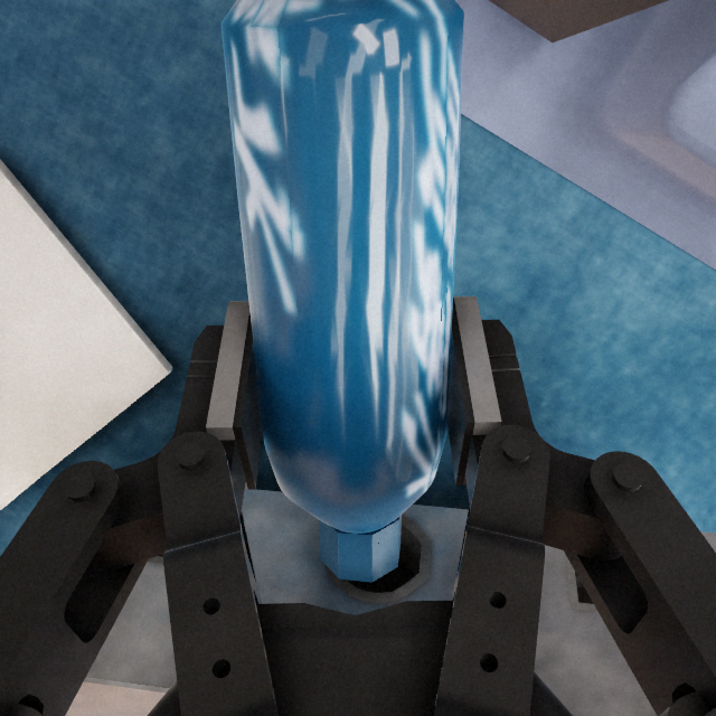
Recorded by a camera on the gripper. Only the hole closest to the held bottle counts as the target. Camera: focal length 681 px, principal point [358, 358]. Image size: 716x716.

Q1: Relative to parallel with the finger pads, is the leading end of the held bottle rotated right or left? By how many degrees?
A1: 0°
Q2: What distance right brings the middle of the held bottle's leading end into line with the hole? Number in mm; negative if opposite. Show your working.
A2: Leading end at [361, 551], hole at [378, 553]
Gap along the axis ≈ 1.8 mm
Pushed straight in, it lands at [361, 555]
Its miss has a component of 17.8 px left
Scale that way ≈ 3.78 px/mm
Offset = 17.8 / 3.78 = 4.7 mm
=> +4.7
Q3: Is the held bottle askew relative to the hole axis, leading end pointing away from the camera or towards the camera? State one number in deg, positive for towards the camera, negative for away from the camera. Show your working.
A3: If it were straight, the held bottle would be seen about 36° from end-on
It's seen about 45° from end-on
Its rear end leans 45 - 36 = 9° away from the camera, so its leading end points towards the camera
=> +9
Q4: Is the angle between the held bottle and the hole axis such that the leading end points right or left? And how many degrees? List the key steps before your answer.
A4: Leading end at [361, 551]
50 mm back along its center line: [356, 390]
If it were straight, that would be at [356, 411]
The difference has a component of 0.0 px right
At about 4.51 px/mm, that's 0.0 / 4.51 = 0.0 mm
Its rear end leans asin(0.0 / 50) = 0° that way
=> 0°
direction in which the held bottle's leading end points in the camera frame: [0.02, 0.87, 0.49]
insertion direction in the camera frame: [0.02, 0.78, 0.62]
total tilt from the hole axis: 9°
